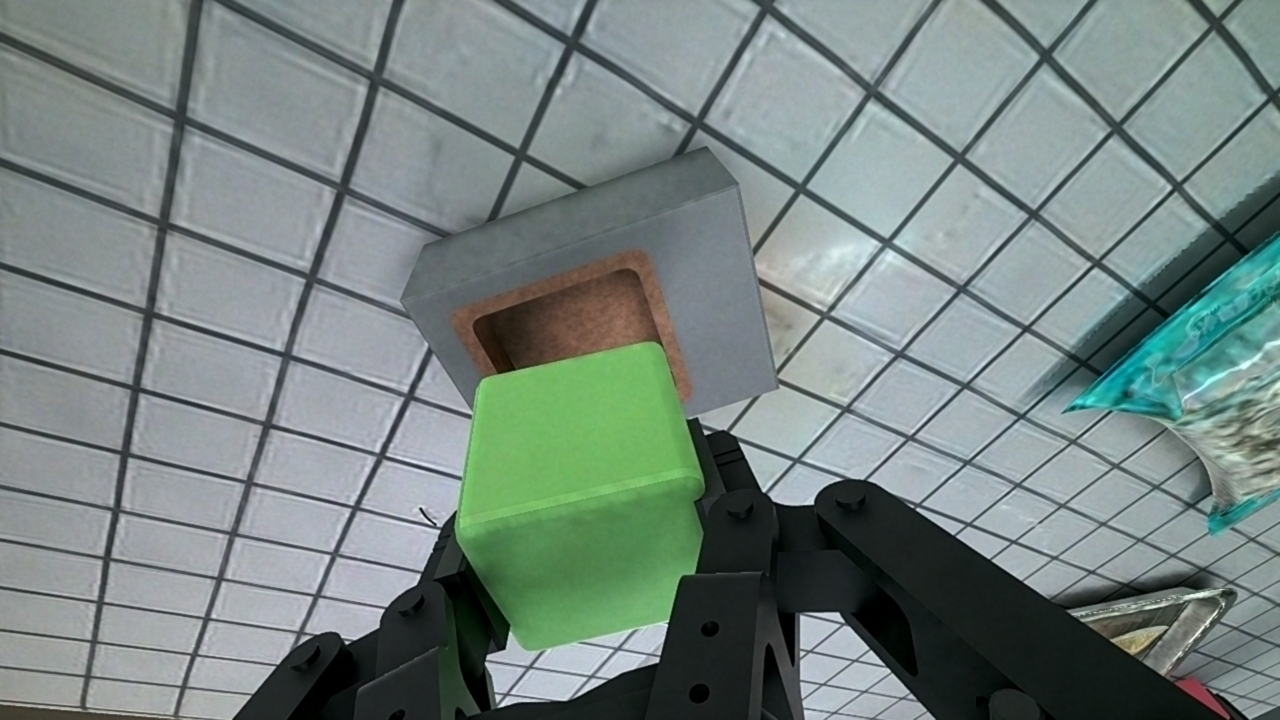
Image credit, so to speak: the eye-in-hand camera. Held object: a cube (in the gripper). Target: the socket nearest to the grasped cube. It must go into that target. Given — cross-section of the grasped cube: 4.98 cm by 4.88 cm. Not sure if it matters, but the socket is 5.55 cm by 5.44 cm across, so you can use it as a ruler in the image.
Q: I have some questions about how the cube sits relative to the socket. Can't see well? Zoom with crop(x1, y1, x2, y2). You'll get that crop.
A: crop(300, 110, 840, 650)
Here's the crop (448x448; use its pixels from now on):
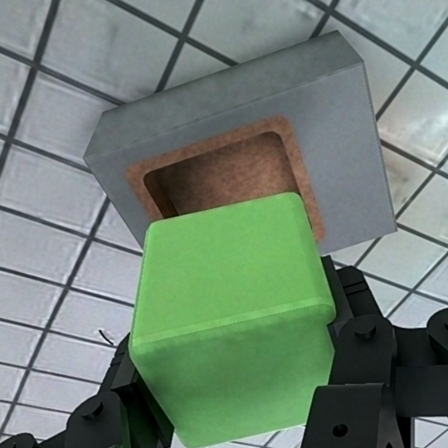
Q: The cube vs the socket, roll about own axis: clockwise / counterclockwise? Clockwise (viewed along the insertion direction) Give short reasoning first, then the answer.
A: Across its leading end, its midline runs from (170, 274) to (307, 243)
Matched to the socket, that would run from (173, 280) to (305, 237)
So it's rolled about 7° clockwise
Answer: clockwise
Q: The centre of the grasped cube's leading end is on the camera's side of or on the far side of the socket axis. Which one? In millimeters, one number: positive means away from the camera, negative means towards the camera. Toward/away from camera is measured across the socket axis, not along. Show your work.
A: Leading end at (238, 258), socket at (233, 207)
Gap along the axis ≈ 34.8 mm
Pushed straight in, it lands at (234, 201)
Its miss has a component of 5.0 px towards the camera
Scale that way ≈ 2.03 px/mm
Offset = 5.0 / 2.03 = 2.5 mm
Answer: -2.5
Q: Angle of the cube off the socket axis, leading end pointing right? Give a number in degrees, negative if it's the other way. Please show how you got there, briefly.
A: Leading end at (238, 258)
50 mm back along its center line: (250, 386)
If it were straight, that would be at (250, 386)
The difference has a component of 0.9 px right
At about 3.9 px/mm, that's 0.9 / 3.9 = 0.2 mm
Its rear end leans asin(0.2 / 50) = 0° that way
Answer: 0
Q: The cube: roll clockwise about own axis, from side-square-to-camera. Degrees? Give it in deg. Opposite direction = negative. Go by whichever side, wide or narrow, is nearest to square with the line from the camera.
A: -9
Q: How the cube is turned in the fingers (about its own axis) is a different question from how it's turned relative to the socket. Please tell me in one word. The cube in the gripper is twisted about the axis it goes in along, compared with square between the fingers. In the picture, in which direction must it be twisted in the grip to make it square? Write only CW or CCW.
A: CCW
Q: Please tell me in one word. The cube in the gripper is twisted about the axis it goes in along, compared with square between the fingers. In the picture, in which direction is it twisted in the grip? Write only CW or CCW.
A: CW
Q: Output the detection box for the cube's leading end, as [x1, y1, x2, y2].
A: [147, 187, 315, 318]
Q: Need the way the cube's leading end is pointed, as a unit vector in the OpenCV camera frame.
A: [-0.14, -0.57, 0.81]
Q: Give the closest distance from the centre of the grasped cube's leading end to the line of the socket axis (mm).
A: 2.6 mm
